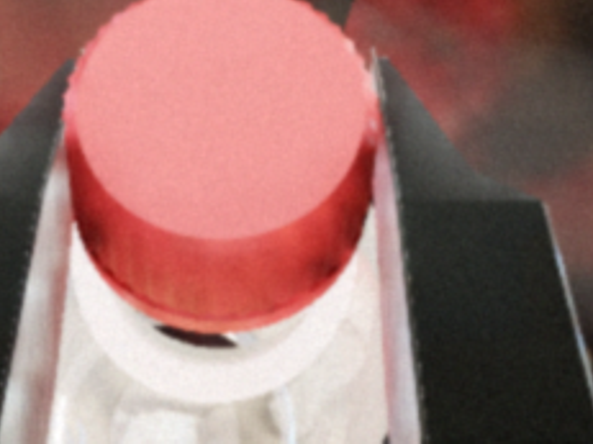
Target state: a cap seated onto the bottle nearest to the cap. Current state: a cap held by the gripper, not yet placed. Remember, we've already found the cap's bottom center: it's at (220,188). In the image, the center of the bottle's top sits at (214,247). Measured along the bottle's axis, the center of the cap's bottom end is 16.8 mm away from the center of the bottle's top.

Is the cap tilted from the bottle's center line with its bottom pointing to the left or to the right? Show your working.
Bottom at (220,188)
10 mm back along its center line: (220,141)
If it were straight, that would be at (225,160)
The difference has a component of 5.3 px to the left
At about 10.21 px/mm, that's 5.3 / 10.21 = 0.5 mm
Its tail end leans asin(0.5 / 10) = 3° that way, so its bottom points to the right
Answer: right

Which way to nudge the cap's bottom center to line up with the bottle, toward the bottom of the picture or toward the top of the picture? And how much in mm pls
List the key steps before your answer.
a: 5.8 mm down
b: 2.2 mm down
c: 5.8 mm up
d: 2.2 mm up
Bottom at (220,188), bottle at (214,247)
Gap along the axis ≈ 16.8 mm
Pushed straight on, it lands at (212,227)
Its miss has a component of 19.9 px toward the top of the picture
Scale that way ≈ 8.93 px/mm
Offset = 19.9 / 8.93 = 2.2 mm
Answer: b

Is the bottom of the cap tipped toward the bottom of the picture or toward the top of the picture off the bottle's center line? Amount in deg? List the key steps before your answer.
Bottom at (220,188)
10 mm back along its center line: (220,141)
If it were straight, that would be at (225,160)
The difference has a component of 20.1 px toward the top of the picture
At about 10.06 px/mm, that's 20.1 / 10.06 = 2.0 mm
Its tail end leans asin(2.0 / 10) = 12° that way, so its bottom points toward the bottom of the picture
Answer: down, 12 degrees

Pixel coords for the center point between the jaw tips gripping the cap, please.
(222,73)

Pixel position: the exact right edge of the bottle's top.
(357,249)

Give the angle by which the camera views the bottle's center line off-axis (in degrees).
13 degrees

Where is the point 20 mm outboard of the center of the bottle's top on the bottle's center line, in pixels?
(223,201)
